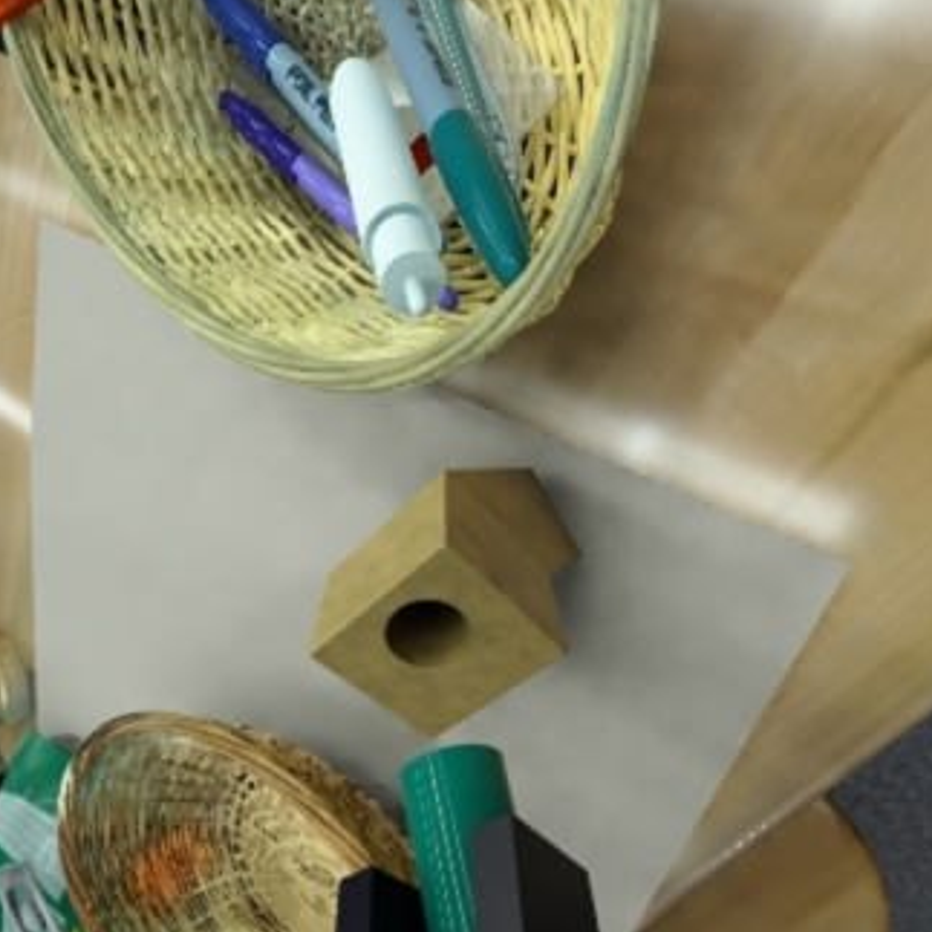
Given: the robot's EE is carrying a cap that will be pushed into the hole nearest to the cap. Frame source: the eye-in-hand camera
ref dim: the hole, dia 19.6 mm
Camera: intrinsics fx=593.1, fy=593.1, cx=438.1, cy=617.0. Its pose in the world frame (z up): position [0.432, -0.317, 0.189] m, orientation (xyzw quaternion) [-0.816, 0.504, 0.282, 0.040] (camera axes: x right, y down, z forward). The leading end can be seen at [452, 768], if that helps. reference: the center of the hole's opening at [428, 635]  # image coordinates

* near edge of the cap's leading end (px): [455, 744]
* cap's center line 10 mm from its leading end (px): [463, 824]
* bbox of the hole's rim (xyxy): [384, 600, 471, 667]
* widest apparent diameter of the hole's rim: 88 px
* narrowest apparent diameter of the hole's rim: 67 px
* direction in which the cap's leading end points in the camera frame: [-0.17, -0.77, 0.61]
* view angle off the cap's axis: 66 deg
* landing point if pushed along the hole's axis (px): [450, 639]
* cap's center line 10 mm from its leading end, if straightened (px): [453, 818]

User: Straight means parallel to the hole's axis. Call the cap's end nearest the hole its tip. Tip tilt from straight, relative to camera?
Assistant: 13° toward the camera.

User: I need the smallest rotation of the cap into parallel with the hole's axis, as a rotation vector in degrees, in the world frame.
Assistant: [-14, 9, 3]

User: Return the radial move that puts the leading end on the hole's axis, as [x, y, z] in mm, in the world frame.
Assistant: [-0.4, 4.1, 2.9]

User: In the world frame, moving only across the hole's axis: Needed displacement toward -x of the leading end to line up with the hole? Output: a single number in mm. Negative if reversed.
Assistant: 0.4

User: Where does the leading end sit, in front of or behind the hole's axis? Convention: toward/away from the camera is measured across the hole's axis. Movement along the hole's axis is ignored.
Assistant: behind

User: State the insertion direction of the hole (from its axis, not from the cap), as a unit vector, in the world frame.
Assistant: [0.19, 0.57, -0.80]

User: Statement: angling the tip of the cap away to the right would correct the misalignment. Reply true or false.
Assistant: true

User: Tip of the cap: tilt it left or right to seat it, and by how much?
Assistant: Right by 10°
